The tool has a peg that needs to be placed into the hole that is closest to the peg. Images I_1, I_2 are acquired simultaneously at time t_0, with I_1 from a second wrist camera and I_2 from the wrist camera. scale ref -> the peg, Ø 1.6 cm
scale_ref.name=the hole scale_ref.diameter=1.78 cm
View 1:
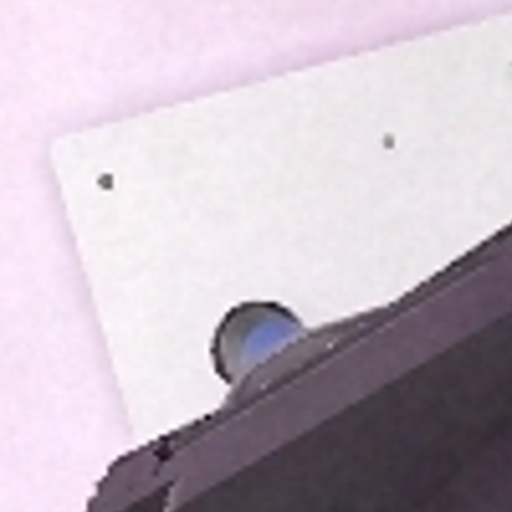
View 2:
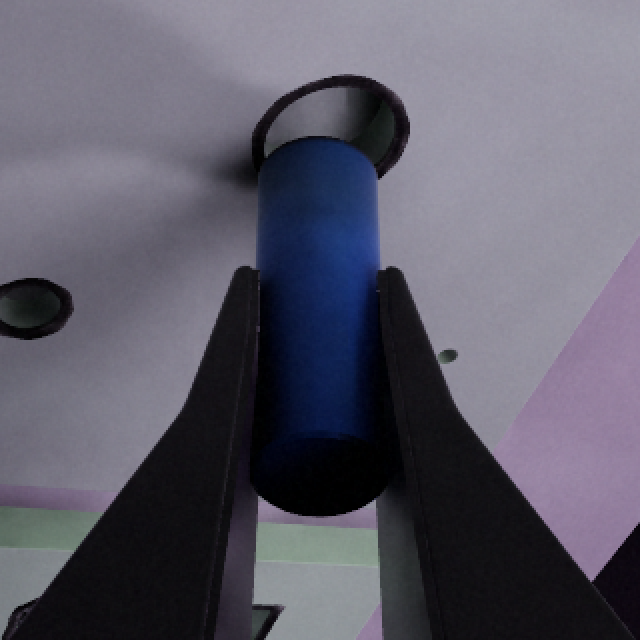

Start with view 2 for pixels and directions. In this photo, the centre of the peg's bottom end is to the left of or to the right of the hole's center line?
Left
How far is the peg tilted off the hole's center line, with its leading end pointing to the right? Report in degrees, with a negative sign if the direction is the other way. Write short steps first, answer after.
Leading end at (317, 178)
30 mm back along its center line: (318, 346)
If it were straight, that would be at (370, 341)
The difference has a component of 50.2 px to the left
At about 8.22 px/mm, that's 50.2 / 8.22 = 6.1 mm
Its back end leans asin(6.1 / 30) = 12° that way, so its leading end points to the right
Final answer: 12
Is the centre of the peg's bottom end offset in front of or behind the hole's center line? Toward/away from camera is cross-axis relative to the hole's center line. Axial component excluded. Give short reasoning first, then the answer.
Leading end at (317, 178), hole at (330, 139)
Gap along the axis ≈ 3.9 mm
Pushed straight in, it lands at (311, 159)
Its miss has a component of 12.3 px away from the viewer
Scale that way ≈ 5.41 px/mm
Offset = 12.3 / 5.41 = 2.3 mm
Final answer: Behind
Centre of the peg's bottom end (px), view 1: (277, 353)
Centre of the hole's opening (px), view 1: (259, 349)
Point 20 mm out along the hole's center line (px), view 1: (259, 362)
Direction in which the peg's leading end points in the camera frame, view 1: [-0.13, -0.36, 0.93]
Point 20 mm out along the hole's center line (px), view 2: (365, 242)
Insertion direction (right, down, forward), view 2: [-0.20, -0.71, 0.68]
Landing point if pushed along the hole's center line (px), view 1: (277, 350)
